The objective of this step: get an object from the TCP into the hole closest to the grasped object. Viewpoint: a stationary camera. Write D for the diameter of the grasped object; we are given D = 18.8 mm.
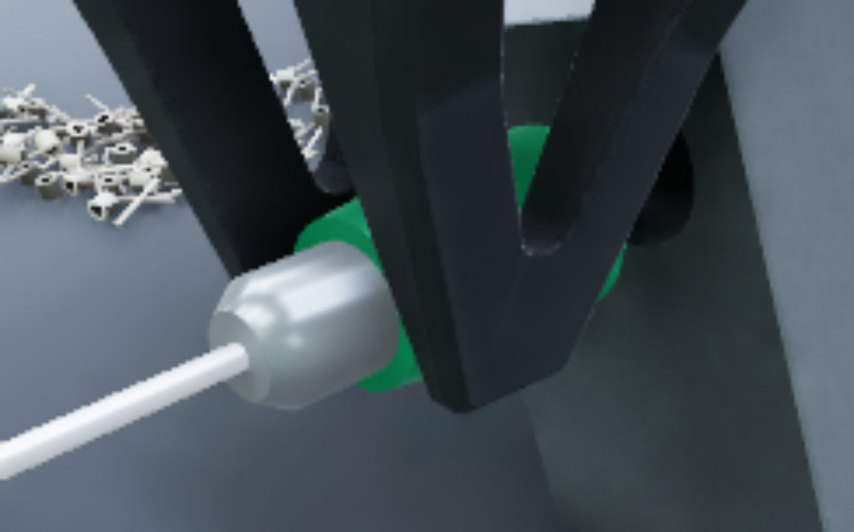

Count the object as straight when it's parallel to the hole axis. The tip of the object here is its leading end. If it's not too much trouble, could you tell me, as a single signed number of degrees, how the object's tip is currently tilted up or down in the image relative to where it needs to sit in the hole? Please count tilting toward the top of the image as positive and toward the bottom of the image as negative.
-1.7°
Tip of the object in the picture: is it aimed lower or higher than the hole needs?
lower
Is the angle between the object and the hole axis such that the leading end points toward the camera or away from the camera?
Away
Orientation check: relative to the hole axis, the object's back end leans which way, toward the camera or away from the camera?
Toward
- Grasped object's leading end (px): (559, 214)
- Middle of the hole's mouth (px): (622, 158)
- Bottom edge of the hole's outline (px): (664, 244)
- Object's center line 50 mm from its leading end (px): (120, 409)
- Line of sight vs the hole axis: 50.2 degrees
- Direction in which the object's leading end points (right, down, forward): [0.64, -0.35, 0.68]
